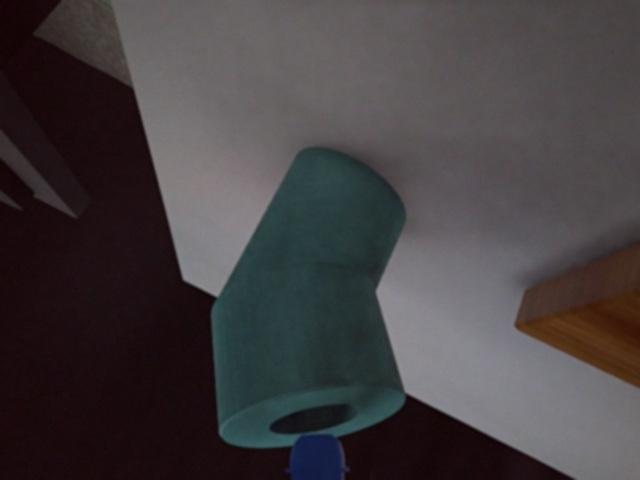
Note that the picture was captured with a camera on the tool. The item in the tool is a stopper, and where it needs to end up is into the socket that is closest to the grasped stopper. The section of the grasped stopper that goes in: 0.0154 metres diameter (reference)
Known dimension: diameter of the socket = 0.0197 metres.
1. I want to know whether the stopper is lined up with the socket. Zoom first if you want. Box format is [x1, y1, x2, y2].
[220, 320, 380, 480]
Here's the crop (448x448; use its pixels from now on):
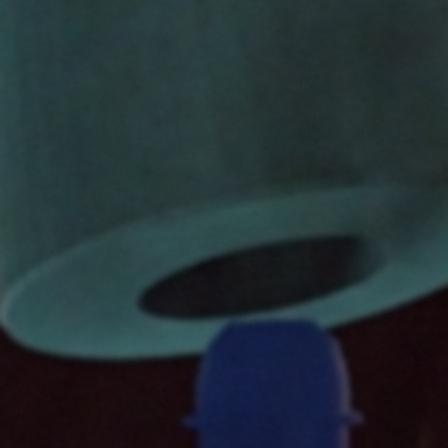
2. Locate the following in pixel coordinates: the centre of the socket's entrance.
[266, 280]
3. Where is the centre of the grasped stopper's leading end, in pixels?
[271, 321]
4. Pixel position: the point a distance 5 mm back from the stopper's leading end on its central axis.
[272, 395]
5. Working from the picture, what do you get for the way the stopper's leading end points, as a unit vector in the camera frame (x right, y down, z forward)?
[-0.02, -0.91, 0.42]
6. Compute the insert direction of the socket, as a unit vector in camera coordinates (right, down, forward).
[-0.19, -0.81, 0.56]
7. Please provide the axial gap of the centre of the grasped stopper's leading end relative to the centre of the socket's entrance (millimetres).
3.0 mm
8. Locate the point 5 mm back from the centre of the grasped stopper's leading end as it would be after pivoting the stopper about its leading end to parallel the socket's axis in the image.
[283, 393]
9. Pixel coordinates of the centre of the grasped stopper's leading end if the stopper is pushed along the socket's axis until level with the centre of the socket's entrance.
[264, 280]
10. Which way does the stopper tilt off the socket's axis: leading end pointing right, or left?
right
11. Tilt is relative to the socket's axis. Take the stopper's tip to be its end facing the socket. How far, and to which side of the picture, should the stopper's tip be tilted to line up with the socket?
10° to the left
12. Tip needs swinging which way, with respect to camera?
Away from the camera.
